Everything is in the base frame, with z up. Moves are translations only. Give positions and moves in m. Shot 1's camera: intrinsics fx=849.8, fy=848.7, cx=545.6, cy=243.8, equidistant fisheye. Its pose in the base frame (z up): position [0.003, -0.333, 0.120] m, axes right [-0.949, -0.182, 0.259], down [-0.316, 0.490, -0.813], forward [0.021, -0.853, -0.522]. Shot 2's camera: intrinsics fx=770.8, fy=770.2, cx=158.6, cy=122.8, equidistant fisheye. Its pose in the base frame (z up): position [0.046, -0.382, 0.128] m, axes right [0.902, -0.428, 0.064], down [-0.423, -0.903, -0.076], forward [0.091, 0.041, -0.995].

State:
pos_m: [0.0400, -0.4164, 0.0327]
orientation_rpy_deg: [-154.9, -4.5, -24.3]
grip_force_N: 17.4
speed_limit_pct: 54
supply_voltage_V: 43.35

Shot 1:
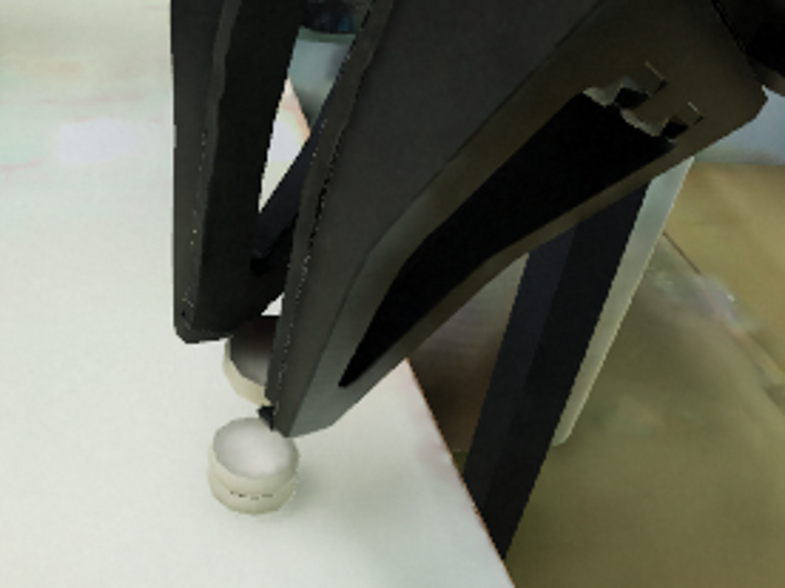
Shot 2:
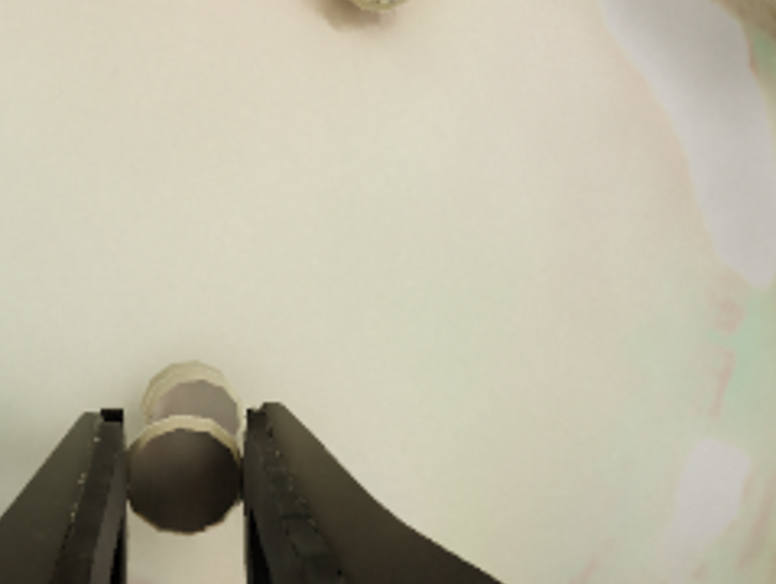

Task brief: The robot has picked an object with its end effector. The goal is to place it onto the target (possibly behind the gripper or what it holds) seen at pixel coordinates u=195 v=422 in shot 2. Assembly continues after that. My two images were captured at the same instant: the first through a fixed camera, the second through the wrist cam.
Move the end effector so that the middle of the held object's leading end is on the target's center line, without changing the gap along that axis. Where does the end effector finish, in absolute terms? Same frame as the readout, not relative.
[0.0436, -0.4179, 0.0327]

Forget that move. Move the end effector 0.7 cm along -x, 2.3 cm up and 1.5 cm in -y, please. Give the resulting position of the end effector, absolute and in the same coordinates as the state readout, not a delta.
[0.0330, -0.4314, 0.0557]

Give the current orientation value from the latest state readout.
[-154.9, -4.5, -24.3]
